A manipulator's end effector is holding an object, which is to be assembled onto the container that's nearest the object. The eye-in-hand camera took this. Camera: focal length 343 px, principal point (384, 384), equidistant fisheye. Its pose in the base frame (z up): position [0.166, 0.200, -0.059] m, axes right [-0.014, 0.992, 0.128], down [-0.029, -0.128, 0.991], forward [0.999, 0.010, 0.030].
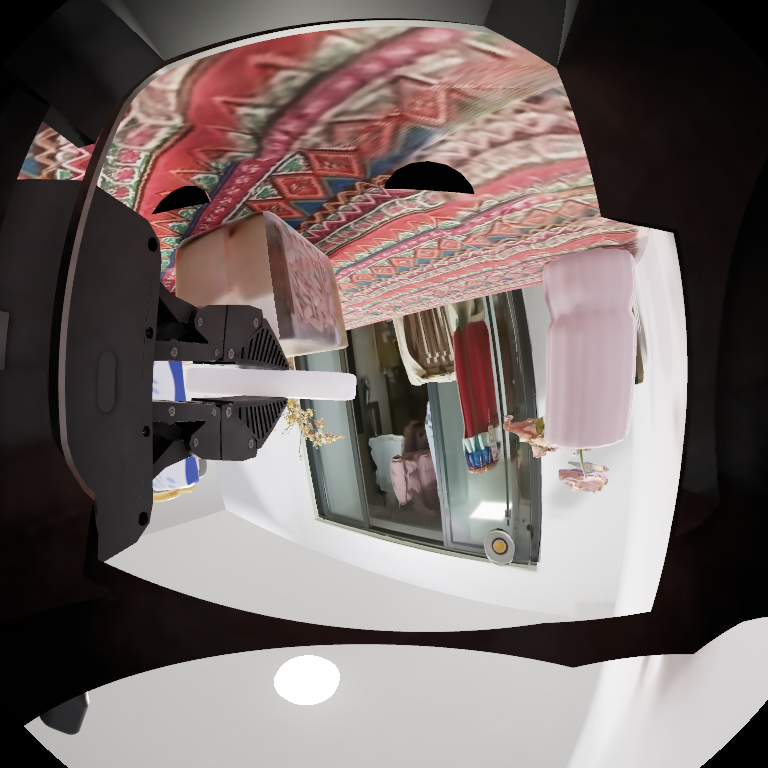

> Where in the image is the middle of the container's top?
(274, 352)

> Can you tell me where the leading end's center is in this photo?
(276, 374)

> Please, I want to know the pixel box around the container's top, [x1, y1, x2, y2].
[176, 336, 350, 360]

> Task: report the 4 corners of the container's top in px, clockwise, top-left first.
(176, 360), (284, 336), (350, 347), (268, 360)

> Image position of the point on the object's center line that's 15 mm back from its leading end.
(276, 391)

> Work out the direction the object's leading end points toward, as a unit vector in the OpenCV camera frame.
[0.03, -1.00, 0.03]

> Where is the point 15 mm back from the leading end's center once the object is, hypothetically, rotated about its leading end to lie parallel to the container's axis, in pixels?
(279, 391)

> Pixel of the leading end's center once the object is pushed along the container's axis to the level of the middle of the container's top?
(274, 350)

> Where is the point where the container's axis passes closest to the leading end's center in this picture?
(277, 374)

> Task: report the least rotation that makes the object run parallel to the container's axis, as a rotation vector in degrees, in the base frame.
[-9, 3, 0]

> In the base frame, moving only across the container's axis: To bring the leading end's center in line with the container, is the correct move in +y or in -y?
-y

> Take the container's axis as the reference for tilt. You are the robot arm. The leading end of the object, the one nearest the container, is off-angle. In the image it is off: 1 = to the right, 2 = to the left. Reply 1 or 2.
1

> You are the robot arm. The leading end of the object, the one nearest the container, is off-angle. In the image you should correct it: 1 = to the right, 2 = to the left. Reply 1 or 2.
2

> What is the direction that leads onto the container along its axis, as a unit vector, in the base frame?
[0.00, 0.00, -1.00]

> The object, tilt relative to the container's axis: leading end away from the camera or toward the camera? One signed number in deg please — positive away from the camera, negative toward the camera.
0

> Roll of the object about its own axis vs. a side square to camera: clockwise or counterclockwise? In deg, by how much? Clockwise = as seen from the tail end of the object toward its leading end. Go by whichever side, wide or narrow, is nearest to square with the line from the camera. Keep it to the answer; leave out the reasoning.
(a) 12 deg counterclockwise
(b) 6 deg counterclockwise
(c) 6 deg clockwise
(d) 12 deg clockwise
a

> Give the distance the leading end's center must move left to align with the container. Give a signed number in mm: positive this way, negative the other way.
-0.1

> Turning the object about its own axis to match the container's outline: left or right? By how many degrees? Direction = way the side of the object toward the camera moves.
left, 17 deg
